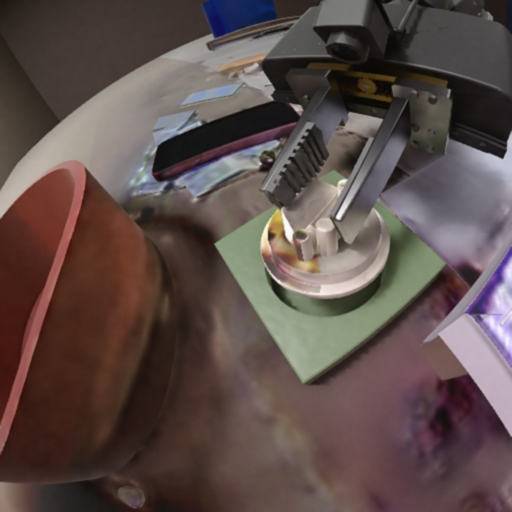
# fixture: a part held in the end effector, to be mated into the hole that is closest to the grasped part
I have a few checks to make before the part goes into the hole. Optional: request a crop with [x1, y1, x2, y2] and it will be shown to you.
[180, 160, 410, 390]
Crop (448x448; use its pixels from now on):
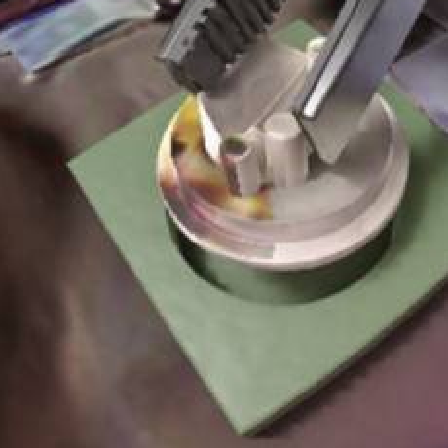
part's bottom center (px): [282, 157]
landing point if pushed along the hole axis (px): [284, 186]
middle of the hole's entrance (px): [282, 188]
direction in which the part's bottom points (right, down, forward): [0.26, 0.58, 0.77]
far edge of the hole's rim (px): [275, 97]
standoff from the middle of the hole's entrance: 14.5 mm
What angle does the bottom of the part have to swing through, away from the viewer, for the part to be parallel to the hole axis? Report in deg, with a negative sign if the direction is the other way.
4.4
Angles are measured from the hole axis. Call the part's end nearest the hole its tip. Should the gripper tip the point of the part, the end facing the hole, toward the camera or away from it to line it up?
Away from it
